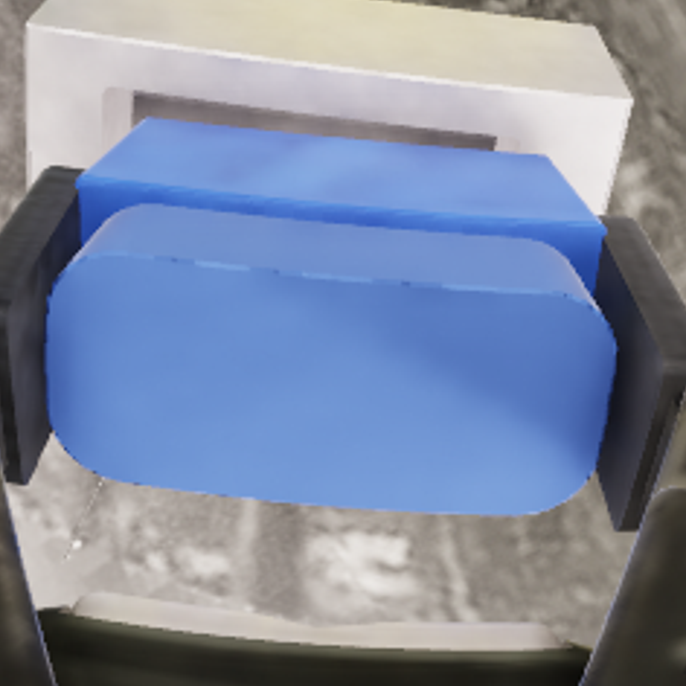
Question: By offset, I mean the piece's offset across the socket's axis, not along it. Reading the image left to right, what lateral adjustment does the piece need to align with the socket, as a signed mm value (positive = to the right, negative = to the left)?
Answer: -6.2 mm

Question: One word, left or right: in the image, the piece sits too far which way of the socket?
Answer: right

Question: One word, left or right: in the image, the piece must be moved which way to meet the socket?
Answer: left

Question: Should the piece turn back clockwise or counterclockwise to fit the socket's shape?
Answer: clockwise

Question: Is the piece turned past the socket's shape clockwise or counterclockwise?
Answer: counterclockwise

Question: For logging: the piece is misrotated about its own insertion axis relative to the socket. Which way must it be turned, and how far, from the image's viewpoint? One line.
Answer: clockwise 2 degrees

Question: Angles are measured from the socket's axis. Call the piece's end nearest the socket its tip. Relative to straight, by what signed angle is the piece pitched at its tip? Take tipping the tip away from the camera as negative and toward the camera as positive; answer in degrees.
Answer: -15°

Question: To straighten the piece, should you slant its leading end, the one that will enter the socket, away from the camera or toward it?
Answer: toward
